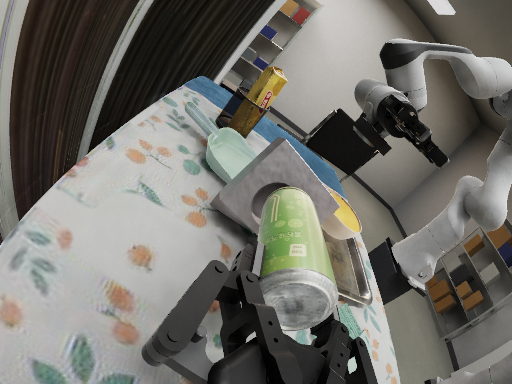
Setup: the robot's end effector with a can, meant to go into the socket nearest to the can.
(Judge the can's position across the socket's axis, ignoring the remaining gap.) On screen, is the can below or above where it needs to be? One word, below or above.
above
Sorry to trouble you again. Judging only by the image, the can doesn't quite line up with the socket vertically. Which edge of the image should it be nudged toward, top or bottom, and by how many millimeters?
Bottom, 3.7 mm
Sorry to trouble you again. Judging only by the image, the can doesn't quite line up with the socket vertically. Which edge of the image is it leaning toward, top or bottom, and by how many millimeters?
Top, 3.7 mm
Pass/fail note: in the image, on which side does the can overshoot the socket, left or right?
Right
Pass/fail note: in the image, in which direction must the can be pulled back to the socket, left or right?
Left
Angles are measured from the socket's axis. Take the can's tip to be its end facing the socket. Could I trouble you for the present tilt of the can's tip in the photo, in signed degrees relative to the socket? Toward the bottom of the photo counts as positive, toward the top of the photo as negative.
-3.4°
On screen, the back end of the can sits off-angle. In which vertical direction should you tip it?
Up
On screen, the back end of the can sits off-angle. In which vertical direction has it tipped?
Down
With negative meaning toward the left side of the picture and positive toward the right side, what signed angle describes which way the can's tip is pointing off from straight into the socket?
+14.1°
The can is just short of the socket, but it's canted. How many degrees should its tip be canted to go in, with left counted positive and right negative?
+14.1°
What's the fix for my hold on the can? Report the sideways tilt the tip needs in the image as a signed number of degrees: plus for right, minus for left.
-14.1°
